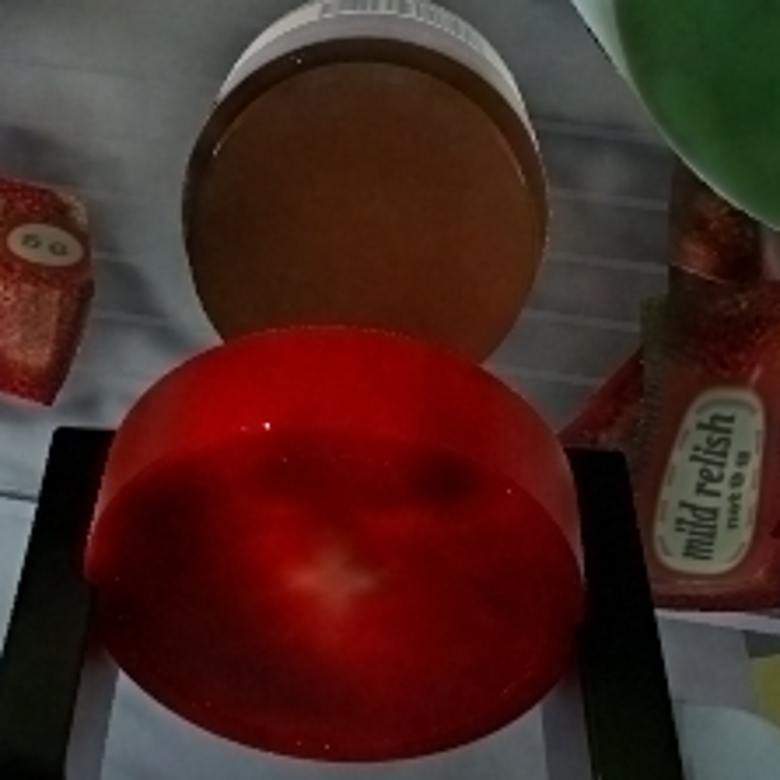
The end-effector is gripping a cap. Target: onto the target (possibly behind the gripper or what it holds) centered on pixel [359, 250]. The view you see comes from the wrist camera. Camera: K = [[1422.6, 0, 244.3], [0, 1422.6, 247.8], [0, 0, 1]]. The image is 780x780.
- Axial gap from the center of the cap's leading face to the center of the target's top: 34.2 mm
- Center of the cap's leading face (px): (337, 508)
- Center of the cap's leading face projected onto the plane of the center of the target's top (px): (350, 363)
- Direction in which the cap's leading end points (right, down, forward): [0.11, -0.57, 0.81]
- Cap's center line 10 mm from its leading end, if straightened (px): (332, 565)

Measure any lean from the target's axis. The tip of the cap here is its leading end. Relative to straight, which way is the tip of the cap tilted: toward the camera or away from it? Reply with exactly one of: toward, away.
toward
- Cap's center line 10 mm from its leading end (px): (331, 589)

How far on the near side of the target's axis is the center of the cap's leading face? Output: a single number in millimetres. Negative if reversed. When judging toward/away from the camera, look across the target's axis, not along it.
-14.1

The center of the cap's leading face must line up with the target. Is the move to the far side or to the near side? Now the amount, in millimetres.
Near side, 14.1 mm
